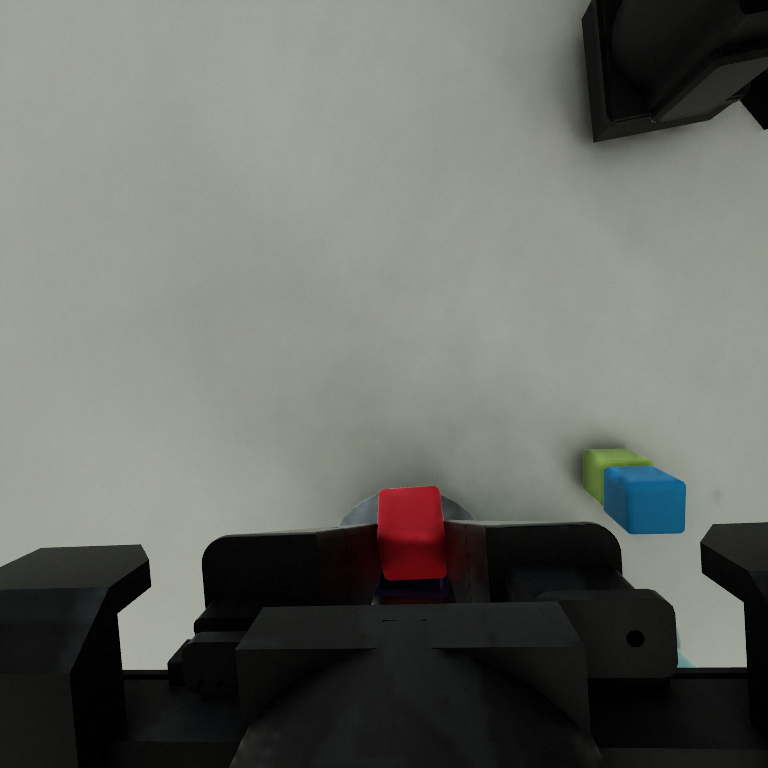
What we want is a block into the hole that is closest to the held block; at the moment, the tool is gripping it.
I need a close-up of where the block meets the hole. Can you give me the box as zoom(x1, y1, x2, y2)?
zoom(360, 500, 490, 630)
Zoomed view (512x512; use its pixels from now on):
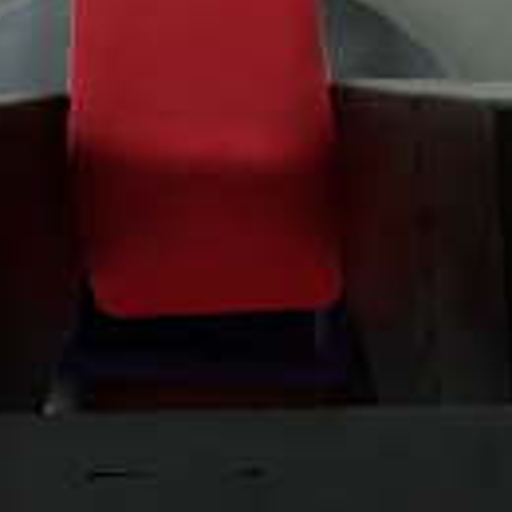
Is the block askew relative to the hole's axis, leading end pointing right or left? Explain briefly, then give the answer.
Leading end at [213, 204]
20 mm back along its center line: [200, 84]
If it were straight, that would be at [216, 93]
The difference has a component of 16.9 px left
At about 10.17 px/mm, that's 16.9 / 10.17 = 1.7 mm
Its rear end leans asin(1.7 / 20) = 5° that way, so its leading end points right
So: Right
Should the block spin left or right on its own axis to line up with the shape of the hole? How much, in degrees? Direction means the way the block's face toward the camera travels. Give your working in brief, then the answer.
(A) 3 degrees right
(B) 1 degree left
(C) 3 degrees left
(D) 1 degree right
Across its leading end, its midline runs from [99, 210] to [329, 198]
Matched to the hole, that would run from [100, 204] to [329, 203]
So it's rolled about 3° right
So: C
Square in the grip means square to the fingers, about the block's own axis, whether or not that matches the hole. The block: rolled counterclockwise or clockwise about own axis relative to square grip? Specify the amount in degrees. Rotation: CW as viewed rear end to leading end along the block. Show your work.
Across its leading end, its midline runs from [99, 210] to [329, 198]
Square in the fingers, that would run from [100, 208] to [329, 200]
So it's rolled about 1° counterclockwise
So: 1 degree counterclockwise
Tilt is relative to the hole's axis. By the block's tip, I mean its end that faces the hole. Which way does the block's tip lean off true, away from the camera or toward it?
Toward
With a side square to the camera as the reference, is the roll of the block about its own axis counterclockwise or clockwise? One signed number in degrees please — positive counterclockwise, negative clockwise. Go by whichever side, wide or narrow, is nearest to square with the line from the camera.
-3
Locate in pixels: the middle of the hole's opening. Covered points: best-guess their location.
[196, 224]
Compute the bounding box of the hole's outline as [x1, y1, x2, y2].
[62, 105, 328, 362]
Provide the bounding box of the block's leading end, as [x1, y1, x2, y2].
[98, 95, 343, 326]
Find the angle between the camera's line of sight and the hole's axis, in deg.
29
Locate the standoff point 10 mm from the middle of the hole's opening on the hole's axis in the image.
[197, 173]
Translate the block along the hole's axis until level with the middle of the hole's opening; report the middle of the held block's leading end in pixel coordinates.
[213, 229]
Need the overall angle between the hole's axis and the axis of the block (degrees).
6
